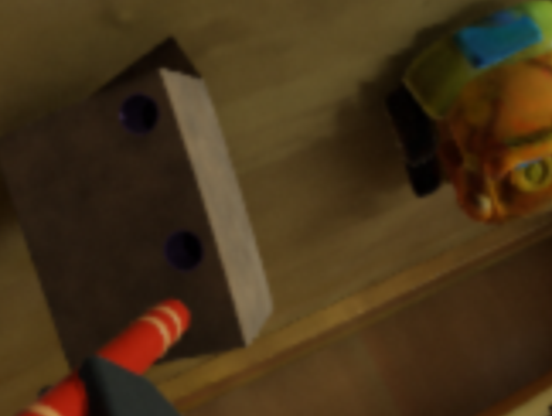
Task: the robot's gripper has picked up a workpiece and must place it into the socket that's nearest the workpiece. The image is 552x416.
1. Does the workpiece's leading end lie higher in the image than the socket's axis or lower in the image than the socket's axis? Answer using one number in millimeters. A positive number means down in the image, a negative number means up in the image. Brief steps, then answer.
Leading end at (173, 315), socket at (183, 250)
Gap along the axis ≈ 19.9 mm
Pushed straight in, it lands at (202, 291)
Its miss has a component of 37.8 px down in the image
Scale that way ≈ 4.47 px/mm
Offset = 37.8 / 4.47 = 8.5 mm
Final answer: +8.5
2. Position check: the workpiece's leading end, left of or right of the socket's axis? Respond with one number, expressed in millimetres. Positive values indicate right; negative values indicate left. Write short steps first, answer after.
Leading end at (173, 315), socket at (183, 250)
Gap along the axis ≈ 19.9 mm
Pushed straight in, it lands at (202, 291)
Its miss has a component of 20.8 px right
Scale that way ≈ 4.42 px/mm
Offset = 20.8 / 4.42 = 4.7 mm
Final answer: +4.7
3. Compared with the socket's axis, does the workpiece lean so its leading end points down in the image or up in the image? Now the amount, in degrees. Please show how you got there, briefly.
Leading end at (173, 315)
30 mm back along its center line: (110, 371)
If it were straight, that would be at (107, 369)
The difference has a component of 1.1 px down in the image
At about 6.23 px/mm, that's 1.1 / 6.23 = 0.2 mm
Its tail end leans asin(0.2 / 30) = 0° that way
Final answer: 0°
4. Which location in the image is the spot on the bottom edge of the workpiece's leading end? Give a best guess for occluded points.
(172, 333)
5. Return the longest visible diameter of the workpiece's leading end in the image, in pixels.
38
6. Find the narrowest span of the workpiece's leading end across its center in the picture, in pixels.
34
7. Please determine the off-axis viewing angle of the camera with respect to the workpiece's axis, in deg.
24
